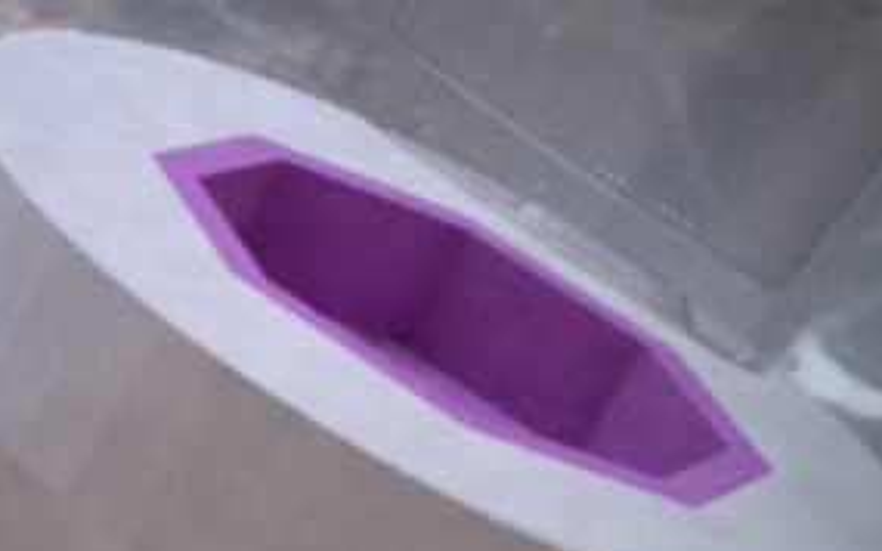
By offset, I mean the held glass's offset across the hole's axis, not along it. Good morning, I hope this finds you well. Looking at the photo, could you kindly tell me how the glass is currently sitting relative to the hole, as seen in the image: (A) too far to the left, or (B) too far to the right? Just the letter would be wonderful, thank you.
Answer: B

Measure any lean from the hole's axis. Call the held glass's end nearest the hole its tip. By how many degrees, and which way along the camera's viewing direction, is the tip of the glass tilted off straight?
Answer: 13° toward the camera

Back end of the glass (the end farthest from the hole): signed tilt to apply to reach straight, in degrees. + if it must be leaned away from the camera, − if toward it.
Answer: -13°

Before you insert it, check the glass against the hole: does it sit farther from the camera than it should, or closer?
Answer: Farther

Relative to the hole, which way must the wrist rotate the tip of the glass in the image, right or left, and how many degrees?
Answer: Right, 5 degrees

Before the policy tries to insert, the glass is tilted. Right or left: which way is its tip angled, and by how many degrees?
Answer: Left, 5 degrees

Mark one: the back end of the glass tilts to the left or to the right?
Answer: right
